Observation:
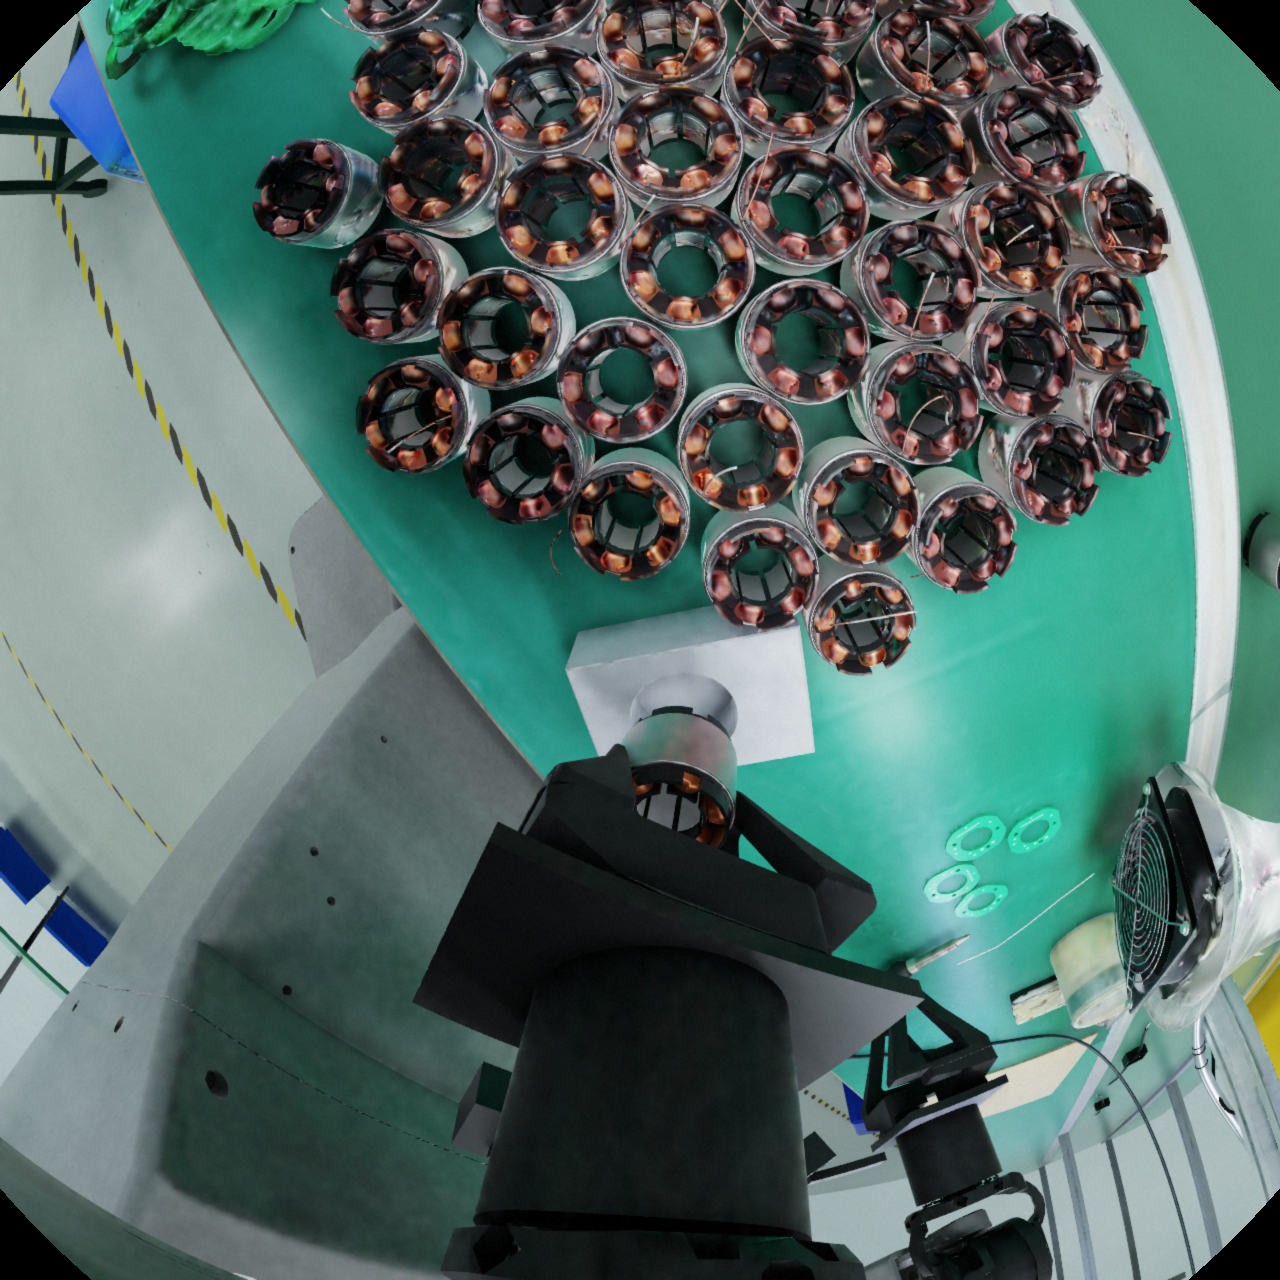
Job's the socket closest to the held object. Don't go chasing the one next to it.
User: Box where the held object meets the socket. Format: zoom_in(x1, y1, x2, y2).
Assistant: zoom_in(530, 580, 790, 840)
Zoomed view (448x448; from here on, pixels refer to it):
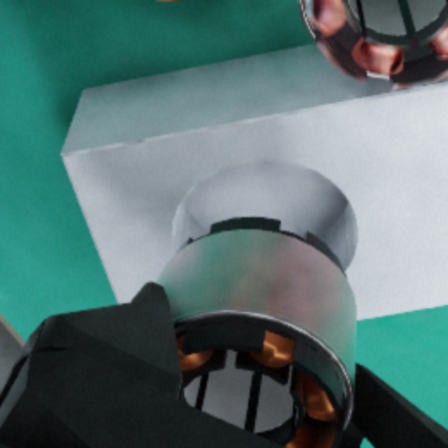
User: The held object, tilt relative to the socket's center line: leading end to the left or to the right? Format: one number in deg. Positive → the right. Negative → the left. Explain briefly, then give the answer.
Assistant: Leading end at (257, 292)
30 mm back along its center line: (242, 384)
If it were straight, that would be at (253, 388)
The difference has a component of 11.1 px to the left
At about 5.05 px/mm, that's 11.1 / 5.05 = 2.2 mm
Its back end leans asin(2.2 / 30) = 4° that way, so its leading end points to the right
Final answer: 4
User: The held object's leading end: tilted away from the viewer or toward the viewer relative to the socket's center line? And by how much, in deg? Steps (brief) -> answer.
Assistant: If it were straight, the held object would be seen about 40° from end-on
It's seen about 38° from end-on
Its back end leans 40 - 38 = 2° toward the viewer, so its leading end points away from the viewer
Final answer: 2° away
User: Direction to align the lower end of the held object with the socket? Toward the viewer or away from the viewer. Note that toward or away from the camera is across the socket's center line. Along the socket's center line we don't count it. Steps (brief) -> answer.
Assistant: Leading end at (257, 292), socket at (265, 237)
Gap along the axis ≈ 29.0 mm
Pushed straight in, it lands at (260, 216)
Its miss has a component of 20.7 px toward the viewer
Scale that way ≈ 3.26 px/mm
Offset = 20.7 / 3.26 = 6.3 mm
Final answer: away
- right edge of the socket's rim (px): (358, 239)
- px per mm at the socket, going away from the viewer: 3.2
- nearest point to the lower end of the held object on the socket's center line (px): (262, 314)
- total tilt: 5°
